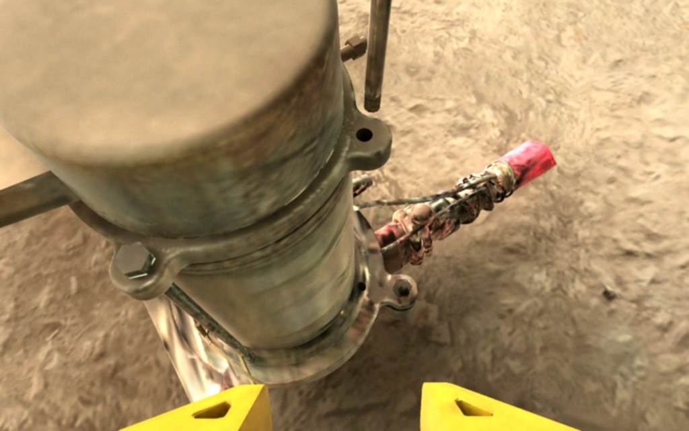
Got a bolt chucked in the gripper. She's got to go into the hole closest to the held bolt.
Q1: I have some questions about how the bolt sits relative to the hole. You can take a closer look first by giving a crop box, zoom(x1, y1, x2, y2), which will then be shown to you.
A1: zoom(310, 30, 440, 160)
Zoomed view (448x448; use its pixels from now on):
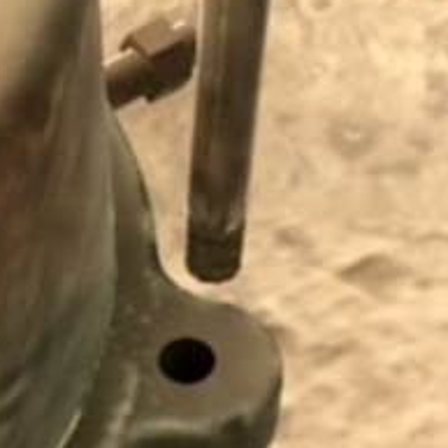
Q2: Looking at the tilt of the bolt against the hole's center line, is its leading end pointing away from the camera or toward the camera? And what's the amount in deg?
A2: 2° toward
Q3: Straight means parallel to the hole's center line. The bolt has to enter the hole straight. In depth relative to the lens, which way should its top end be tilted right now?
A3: Toward the lens
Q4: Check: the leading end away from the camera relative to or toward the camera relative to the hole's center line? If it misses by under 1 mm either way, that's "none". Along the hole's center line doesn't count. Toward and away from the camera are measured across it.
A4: none
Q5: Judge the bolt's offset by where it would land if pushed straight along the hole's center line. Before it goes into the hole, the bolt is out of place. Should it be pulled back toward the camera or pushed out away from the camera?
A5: Pushed out
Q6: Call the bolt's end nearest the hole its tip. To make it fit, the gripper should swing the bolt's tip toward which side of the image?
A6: Right
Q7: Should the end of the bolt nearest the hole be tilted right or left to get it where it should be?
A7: right
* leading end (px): (212, 265)
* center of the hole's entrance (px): (186, 361)
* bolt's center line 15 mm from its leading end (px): (222, 146)
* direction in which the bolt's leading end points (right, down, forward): [-0.01, 0.47, 0.88]
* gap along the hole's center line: 16 mm
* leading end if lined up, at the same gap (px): (188, 260)
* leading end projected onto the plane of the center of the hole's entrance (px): (208, 366)
